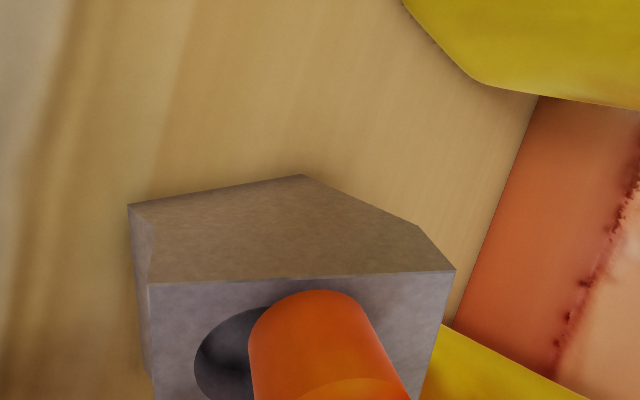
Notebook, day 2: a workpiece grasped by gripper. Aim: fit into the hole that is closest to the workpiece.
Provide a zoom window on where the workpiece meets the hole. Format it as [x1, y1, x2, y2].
[120, 40, 480, 400]
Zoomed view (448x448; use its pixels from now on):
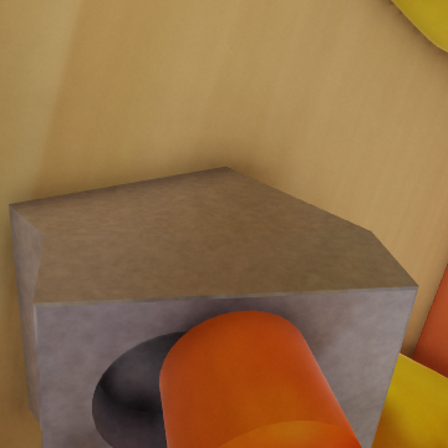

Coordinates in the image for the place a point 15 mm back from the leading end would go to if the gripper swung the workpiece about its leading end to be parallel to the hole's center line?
[252, 427]

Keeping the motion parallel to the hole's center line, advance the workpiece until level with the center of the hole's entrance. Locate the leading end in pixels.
[235, 371]

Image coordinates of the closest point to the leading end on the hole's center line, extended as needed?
[180, 401]

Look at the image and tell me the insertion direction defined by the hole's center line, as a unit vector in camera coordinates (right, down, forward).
[-0.23, -0.44, 0.87]

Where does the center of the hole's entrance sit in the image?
[179, 400]

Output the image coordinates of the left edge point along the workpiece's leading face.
[160, 393]

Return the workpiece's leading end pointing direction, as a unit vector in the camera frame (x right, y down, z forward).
[-0.23, -0.44, 0.87]

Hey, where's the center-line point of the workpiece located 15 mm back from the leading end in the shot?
[252, 427]

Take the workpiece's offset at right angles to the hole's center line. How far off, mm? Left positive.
-13.1 mm

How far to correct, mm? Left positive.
13.1 mm

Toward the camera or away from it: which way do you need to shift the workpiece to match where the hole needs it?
Away

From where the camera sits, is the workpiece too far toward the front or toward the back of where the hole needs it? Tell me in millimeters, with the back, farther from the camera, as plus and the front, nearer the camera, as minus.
-3.9 mm

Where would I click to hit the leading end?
[236, 372]
